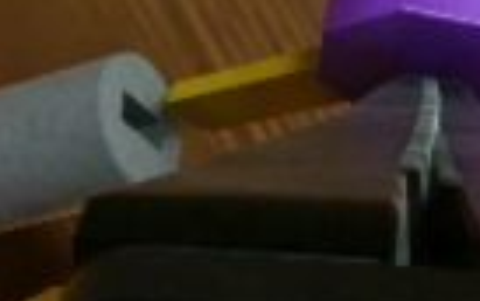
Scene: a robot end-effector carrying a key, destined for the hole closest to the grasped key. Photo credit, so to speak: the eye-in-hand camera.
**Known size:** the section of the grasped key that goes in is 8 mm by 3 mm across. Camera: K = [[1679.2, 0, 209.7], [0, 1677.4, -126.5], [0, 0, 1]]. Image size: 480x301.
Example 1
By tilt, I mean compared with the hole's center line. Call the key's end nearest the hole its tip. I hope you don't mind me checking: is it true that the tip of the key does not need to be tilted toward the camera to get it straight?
No
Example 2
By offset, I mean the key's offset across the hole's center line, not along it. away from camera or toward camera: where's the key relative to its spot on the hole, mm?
away from camera, 5.5 mm
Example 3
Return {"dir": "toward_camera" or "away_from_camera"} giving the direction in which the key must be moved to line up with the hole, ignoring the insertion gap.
{"dir": "toward_camera"}
